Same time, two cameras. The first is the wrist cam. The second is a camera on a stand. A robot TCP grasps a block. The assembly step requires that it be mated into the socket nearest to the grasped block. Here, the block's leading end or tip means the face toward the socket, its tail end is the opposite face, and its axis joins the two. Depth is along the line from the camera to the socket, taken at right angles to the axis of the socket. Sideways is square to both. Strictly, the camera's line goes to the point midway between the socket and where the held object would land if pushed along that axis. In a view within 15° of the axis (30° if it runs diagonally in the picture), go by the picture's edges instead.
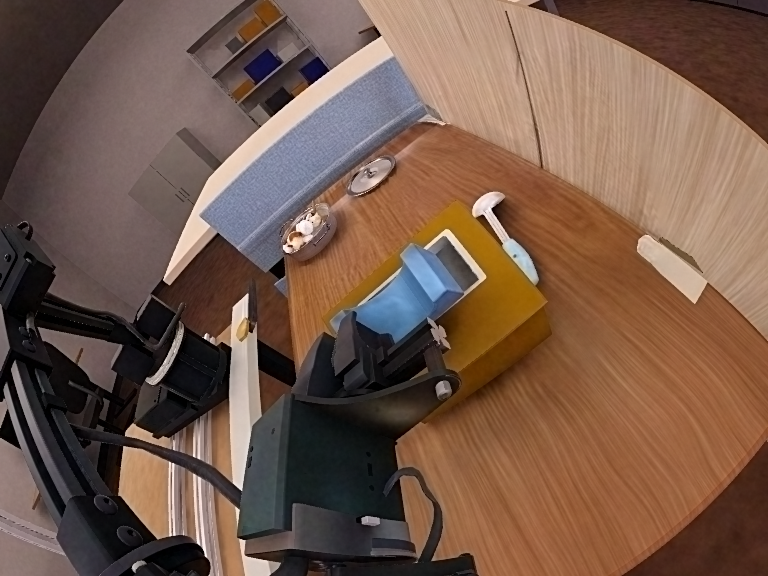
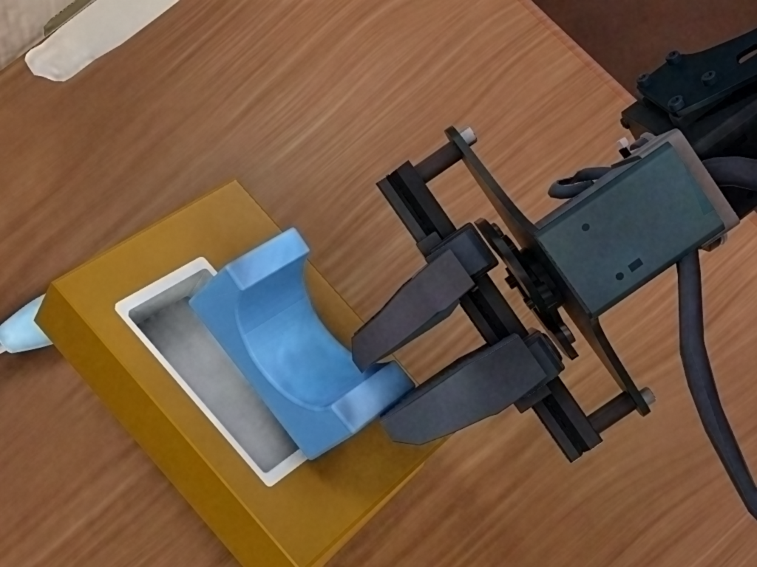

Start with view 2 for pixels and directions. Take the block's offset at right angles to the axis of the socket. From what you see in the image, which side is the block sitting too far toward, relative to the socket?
The right

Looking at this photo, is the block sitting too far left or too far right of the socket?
It's sitting too far right.

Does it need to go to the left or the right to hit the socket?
left

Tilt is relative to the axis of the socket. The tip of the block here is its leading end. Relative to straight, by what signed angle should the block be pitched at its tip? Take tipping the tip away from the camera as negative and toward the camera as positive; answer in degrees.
+3°

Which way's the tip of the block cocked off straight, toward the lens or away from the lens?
Away

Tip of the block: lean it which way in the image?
Right

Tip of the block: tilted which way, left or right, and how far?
6° to the left

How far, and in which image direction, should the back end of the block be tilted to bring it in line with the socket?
6° to the left
